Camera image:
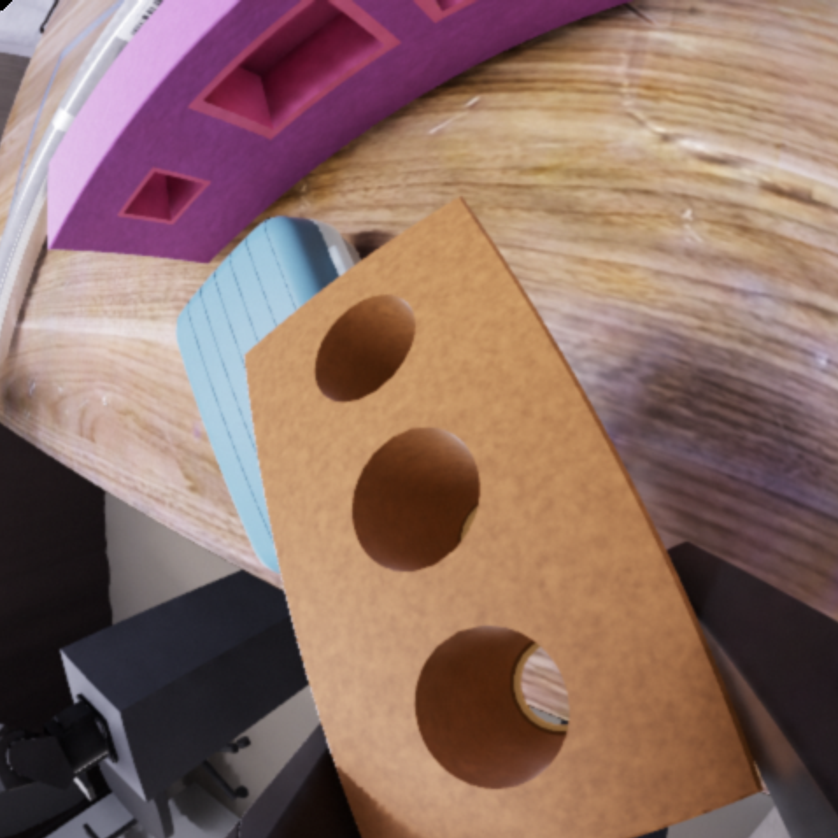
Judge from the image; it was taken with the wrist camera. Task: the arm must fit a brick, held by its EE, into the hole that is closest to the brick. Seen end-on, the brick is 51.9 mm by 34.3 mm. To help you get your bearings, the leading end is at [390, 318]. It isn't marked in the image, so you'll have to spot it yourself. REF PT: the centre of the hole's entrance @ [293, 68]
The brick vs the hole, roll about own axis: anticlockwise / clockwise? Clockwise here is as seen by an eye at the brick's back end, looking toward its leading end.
clockwise
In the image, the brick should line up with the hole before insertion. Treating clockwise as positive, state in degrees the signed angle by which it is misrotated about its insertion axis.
+8.9°
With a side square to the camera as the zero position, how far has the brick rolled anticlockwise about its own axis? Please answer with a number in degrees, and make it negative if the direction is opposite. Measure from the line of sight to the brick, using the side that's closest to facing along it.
19.3
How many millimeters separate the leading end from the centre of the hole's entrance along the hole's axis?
118.0 mm
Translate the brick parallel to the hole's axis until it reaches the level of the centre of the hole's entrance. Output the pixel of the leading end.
[286, 13]
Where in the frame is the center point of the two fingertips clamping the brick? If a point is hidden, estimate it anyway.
[517, 643]
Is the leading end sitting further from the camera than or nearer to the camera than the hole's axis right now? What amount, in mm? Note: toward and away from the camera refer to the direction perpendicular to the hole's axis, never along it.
25.3 mm nearer
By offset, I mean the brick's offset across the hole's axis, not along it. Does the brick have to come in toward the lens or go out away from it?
out
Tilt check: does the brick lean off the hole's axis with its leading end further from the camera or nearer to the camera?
further
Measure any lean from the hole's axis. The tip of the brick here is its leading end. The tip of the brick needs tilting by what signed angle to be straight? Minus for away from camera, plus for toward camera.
+25.2°
